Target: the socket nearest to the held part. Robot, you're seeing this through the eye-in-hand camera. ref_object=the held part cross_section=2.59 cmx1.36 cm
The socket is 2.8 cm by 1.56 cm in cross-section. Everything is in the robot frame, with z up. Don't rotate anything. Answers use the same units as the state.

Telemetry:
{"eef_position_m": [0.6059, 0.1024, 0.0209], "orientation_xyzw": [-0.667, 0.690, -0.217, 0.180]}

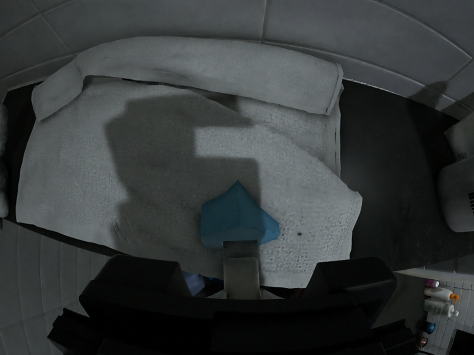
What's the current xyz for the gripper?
[0.6059, 0.1024, 0.0209]
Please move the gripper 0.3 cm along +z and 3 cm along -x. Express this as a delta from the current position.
[-0.0300, 0.0000, 0.0030]
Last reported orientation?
[-0.667, 0.690, -0.217, 0.180]
